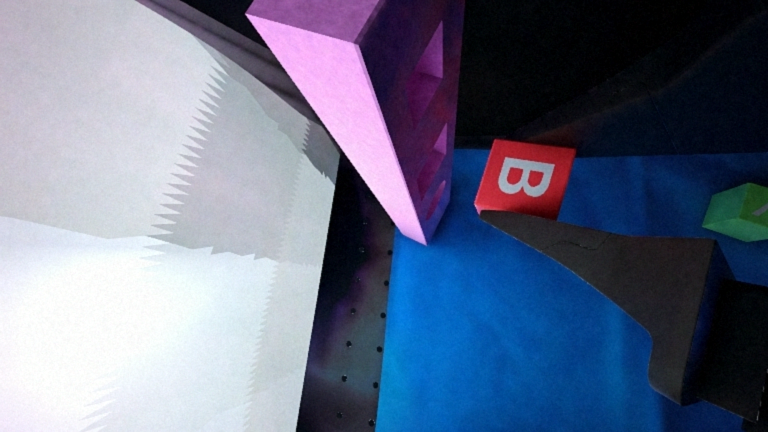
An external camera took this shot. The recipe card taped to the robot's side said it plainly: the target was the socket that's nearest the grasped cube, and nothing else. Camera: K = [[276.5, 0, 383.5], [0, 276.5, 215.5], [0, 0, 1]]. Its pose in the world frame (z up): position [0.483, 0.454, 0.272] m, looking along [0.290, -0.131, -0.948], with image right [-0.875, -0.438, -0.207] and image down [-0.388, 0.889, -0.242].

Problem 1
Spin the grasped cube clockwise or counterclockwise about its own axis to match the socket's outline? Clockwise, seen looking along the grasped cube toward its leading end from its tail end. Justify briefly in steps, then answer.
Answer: Across its leading end, its midline runs from (477, 212) to (496, 152)
Matched to the socket, that would run from (477, 211) to (496, 154)
So it's rolled about 6° counterclockwise
So: Clockwise
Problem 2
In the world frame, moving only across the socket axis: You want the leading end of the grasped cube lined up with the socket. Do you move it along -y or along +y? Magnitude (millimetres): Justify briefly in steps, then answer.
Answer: Move toward the bottom of the picture ≈ 1.5 mm, along [0.02, 0.93, -0.37]
Move to the far side ≈ 4.3 mm, along [-0.01, -0.37, -0.93]
y: 1.5 × 0.93 + 4.3 × -0.37 = -0.2 mm
So: -y, 0.2 mm
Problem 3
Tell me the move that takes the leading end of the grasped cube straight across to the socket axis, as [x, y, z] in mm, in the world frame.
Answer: [0.0, -0.1, -4.5]
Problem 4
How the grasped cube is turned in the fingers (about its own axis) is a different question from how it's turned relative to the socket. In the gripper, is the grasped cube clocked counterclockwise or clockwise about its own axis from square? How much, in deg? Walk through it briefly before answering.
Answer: Across its leading end, its midline runs from (477, 212) to (496, 152)
Square in the fingers, that would run from (477, 212) to (496, 152)
So it's rolled about 0°
So: 0 degrees
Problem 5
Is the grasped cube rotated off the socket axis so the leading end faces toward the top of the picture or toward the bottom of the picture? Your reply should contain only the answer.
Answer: Down
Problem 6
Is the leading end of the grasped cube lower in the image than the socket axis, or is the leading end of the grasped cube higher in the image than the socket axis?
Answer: Higher
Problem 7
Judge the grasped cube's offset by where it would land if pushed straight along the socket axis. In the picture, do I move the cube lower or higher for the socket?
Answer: Move it lower in the picture.
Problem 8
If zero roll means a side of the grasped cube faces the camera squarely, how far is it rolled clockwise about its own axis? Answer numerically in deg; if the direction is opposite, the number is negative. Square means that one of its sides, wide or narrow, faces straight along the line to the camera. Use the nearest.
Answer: +18
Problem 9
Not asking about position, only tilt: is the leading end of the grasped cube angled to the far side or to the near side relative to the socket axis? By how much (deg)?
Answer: Far side, 8 degrees
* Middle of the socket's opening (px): (433, 165)
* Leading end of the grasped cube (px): (486, 182)
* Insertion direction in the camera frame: [-0.86, -0.41, 0.29]
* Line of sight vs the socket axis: 78 degrees
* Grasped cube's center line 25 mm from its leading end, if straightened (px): (542, 204)
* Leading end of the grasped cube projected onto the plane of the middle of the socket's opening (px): (432, 161)
